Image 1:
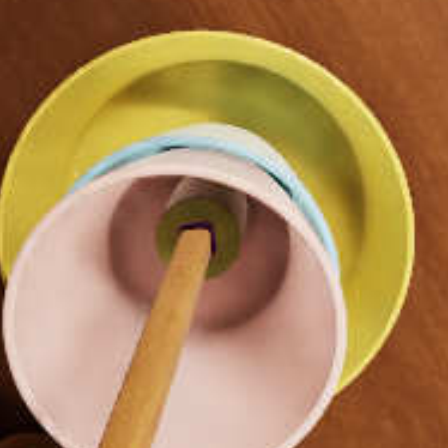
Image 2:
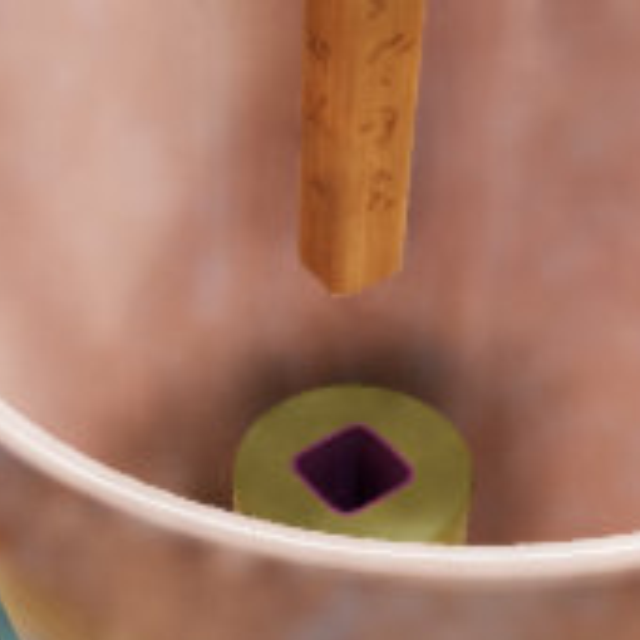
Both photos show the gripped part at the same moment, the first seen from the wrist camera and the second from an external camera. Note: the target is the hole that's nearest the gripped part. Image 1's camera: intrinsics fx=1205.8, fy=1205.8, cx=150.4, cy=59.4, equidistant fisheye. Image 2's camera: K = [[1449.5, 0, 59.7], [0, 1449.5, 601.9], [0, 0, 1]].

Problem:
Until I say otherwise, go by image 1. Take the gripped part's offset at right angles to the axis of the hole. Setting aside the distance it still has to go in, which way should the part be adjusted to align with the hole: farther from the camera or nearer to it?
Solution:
Farther
